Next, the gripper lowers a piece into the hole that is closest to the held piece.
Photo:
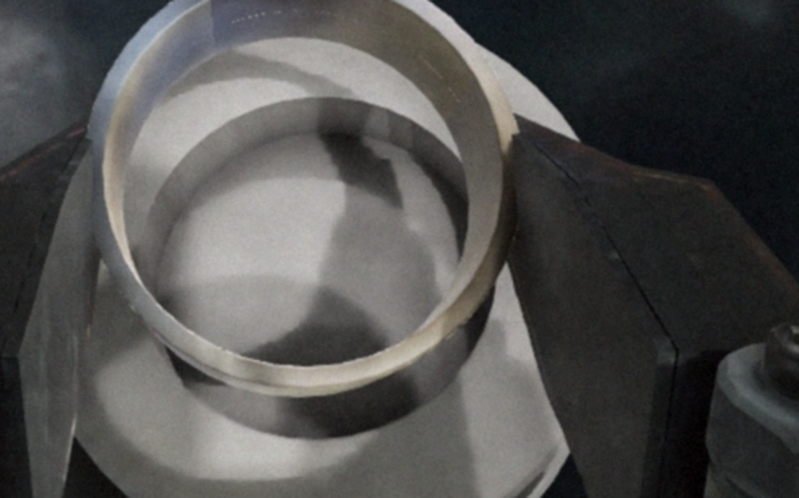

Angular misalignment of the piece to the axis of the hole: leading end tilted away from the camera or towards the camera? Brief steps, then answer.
If it were straight, the piece would be seen about 23° from end-on
It's seen about 11° from end-on
Its back end leans 23 - 11 = 12° towards the camera, so its leading end points away from the camera
=> Away
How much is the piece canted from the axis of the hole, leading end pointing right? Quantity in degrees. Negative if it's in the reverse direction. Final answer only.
-5
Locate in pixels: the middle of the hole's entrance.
[312, 257]
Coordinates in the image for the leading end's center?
[294, 201]
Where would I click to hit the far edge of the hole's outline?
[262, 106]
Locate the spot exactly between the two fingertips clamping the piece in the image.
[293, 135]
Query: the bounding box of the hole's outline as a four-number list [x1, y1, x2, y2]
[137, 97, 497, 439]
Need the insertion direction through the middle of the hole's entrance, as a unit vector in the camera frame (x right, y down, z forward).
[0.19, 0.42, 0.89]
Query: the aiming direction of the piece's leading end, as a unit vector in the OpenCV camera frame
[0.04, 0.25, 0.97]
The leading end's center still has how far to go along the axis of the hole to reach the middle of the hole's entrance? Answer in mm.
18.3 mm
